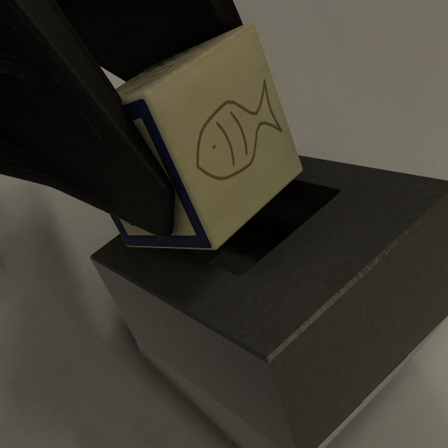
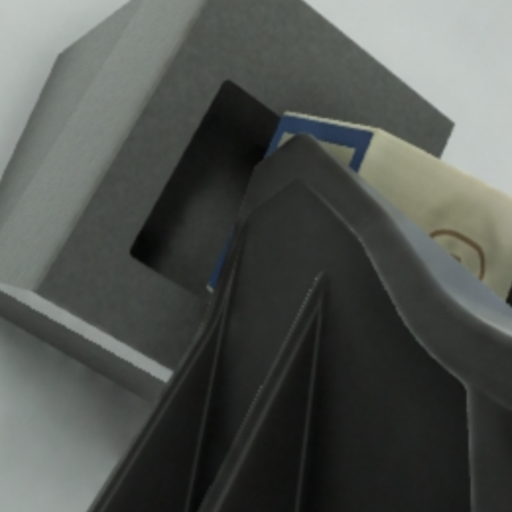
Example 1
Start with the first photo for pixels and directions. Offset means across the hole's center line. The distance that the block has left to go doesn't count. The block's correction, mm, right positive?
5.9 mm
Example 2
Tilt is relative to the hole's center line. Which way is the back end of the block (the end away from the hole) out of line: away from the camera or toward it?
Away from the camera
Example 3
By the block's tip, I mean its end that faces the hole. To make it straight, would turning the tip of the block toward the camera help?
No
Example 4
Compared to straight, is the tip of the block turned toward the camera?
Yes
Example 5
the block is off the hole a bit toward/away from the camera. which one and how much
toward, 5.9 mm
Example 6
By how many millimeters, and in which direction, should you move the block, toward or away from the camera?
5.9 mm away from the camera
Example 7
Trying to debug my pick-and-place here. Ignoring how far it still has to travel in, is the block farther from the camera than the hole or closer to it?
Closer
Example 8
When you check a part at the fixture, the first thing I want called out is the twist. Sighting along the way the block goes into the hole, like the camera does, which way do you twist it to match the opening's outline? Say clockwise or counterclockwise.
clockwise
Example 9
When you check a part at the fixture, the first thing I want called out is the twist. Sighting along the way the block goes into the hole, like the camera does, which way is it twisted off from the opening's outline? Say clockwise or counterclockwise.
counterclockwise
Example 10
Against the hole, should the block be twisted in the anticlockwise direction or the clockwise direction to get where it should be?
clockwise
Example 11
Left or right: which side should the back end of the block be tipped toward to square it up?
Right
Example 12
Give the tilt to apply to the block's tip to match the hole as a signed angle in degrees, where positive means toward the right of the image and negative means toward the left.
-5.0°
